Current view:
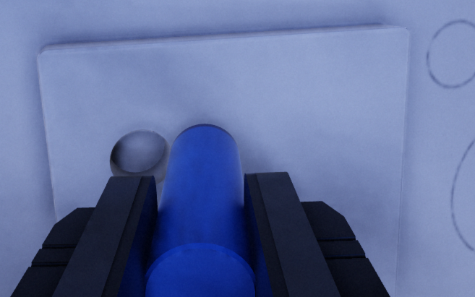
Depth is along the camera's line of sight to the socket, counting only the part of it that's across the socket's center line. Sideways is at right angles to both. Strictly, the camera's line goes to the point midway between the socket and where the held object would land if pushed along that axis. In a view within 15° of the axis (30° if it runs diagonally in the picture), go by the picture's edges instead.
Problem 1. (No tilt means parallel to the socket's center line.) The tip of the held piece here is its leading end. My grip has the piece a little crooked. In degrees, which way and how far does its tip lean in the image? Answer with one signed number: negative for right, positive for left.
-14.5°

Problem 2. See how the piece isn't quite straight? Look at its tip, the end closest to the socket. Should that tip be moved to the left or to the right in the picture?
Left

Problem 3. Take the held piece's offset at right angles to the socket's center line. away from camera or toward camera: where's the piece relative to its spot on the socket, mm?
toward camera, 1.2 mm

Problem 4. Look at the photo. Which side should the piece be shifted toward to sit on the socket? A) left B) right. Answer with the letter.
A
